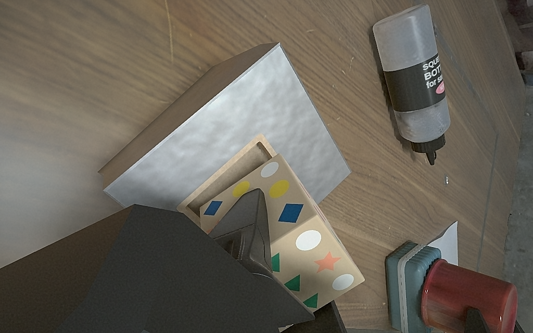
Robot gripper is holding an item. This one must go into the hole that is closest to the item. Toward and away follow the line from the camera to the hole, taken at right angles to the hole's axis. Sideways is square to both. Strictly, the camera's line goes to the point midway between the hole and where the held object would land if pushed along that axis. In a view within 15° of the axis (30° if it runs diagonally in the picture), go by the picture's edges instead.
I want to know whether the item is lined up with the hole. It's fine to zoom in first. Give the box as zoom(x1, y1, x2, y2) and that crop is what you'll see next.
zoom(130, 90, 360, 320)
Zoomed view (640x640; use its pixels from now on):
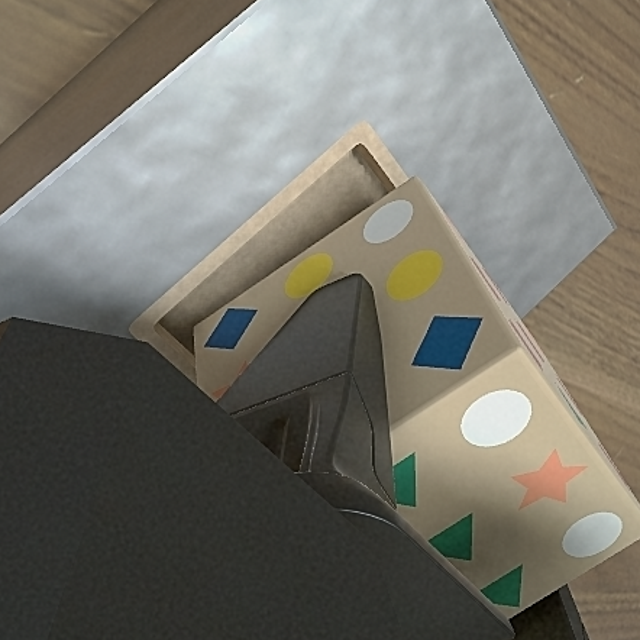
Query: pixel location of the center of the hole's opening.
[335, 317]
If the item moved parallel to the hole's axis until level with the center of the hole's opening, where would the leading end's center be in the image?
[358, 317]
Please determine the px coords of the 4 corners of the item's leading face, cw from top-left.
[190, 325], [415, 171], [533, 337], [339, 464]
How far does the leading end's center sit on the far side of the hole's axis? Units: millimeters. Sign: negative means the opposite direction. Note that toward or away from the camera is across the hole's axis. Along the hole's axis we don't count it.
4.6
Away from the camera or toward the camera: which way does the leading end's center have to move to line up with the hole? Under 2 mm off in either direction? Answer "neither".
Toward
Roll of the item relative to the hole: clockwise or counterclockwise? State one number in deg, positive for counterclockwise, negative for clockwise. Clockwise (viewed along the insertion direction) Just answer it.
0
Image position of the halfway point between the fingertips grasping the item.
[414, 376]
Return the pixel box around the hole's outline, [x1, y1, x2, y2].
[150, 140, 485, 474]
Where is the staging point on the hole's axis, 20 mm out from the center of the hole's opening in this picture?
[372, 357]
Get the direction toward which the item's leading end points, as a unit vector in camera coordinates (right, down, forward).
[-0.23, -0.48, 0.84]
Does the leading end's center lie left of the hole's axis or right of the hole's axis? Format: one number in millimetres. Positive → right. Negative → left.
3.9
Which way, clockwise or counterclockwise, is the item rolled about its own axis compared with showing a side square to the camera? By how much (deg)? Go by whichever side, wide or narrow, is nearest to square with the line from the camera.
Counterclockwise, 16°
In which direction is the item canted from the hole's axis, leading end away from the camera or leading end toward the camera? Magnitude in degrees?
0°
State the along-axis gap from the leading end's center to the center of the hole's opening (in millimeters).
8.0 mm
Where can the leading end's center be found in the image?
[373, 332]
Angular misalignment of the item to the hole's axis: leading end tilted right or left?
Right
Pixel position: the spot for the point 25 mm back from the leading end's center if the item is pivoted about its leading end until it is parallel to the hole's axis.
[428, 386]
